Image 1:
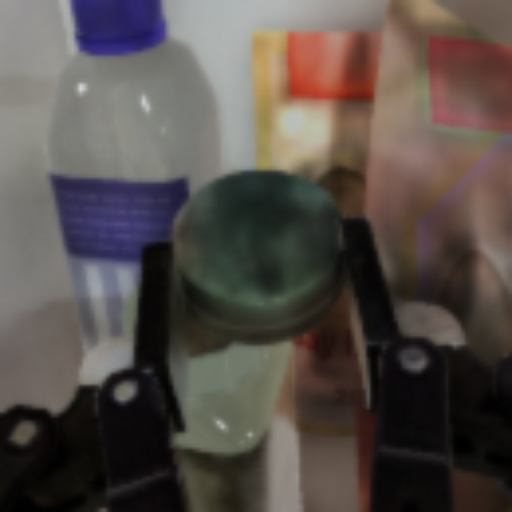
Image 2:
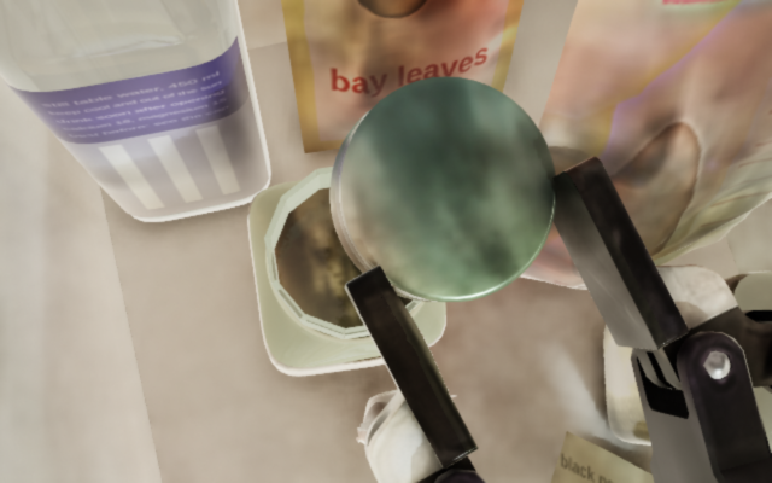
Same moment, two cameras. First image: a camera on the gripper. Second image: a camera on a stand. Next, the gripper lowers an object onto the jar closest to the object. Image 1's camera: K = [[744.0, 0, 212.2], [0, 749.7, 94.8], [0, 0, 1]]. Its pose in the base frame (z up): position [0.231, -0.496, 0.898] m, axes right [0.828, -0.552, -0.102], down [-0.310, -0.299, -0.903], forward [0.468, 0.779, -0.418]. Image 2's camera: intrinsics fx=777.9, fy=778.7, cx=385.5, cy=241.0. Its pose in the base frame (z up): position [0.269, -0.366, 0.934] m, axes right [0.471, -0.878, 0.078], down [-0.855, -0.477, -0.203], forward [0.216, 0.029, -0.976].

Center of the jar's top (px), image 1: [192, 308]
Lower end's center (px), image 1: [259, 270]
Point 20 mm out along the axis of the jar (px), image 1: [183, 246]
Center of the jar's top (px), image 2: [352, 246]
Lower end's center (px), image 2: [432, 196]
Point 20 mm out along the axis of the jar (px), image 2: [356, 226]
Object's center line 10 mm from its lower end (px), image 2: [443, 192]
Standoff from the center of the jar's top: 10 mm
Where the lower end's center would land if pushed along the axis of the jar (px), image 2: [426, 207]
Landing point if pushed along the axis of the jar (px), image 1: [262, 301]

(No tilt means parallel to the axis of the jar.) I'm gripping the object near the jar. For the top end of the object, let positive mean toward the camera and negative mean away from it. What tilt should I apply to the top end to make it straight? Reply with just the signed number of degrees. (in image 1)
-12.1

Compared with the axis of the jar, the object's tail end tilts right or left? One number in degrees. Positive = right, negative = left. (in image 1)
-0.7

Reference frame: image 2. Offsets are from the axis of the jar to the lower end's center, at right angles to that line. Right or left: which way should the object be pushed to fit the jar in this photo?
It should be pushed to the left.
